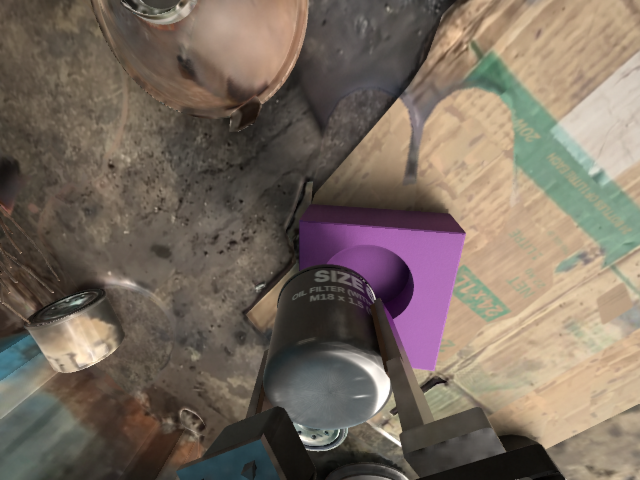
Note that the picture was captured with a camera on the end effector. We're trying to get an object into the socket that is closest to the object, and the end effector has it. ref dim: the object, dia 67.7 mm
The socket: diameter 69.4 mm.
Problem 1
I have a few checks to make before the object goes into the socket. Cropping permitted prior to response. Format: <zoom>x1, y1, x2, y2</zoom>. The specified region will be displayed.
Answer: <zoom>220, 200, 480, 460</zoom>
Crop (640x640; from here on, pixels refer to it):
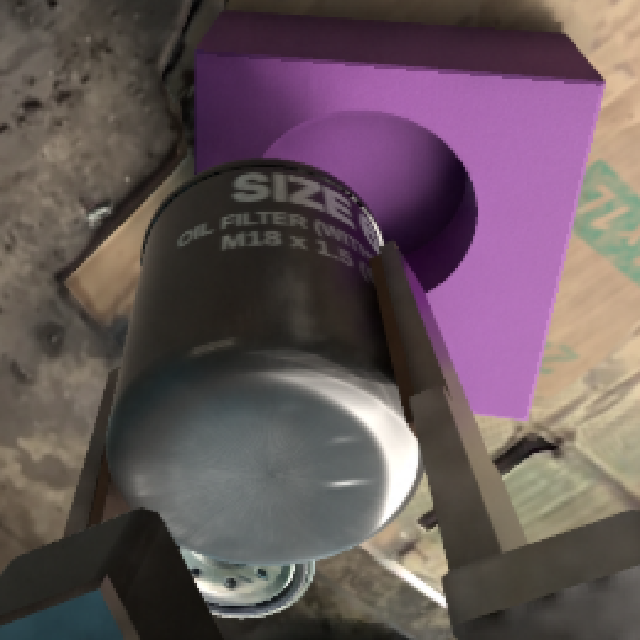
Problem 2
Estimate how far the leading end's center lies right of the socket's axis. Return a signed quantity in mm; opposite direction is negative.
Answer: -26.3
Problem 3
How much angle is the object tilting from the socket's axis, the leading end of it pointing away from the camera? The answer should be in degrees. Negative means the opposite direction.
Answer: -3
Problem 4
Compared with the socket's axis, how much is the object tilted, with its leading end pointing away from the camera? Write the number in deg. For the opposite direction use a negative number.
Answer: -3
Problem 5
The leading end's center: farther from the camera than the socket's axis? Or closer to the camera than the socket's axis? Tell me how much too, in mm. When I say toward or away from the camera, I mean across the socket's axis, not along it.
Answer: 4.1 mm farther
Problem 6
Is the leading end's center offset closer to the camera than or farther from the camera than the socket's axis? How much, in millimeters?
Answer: 4.1 mm farther
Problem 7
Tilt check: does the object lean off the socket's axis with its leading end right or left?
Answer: Left
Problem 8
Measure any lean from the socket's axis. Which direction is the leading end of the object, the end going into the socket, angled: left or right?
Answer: left
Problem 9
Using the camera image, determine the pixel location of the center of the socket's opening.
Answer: (359, 214)
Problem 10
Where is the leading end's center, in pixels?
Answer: (262, 258)
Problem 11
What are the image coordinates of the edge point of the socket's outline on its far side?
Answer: (345, 306)
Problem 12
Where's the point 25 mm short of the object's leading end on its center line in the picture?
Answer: (264, 320)
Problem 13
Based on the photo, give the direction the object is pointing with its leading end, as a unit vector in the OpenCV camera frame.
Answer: [0.01, -0.43, 0.90]
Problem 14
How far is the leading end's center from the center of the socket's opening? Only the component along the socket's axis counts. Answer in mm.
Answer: 24.2 mm
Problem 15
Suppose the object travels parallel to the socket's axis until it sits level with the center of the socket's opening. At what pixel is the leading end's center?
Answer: (273, 213)
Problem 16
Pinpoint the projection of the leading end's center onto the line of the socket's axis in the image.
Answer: (358, 260)
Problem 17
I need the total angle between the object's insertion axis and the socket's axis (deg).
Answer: 9
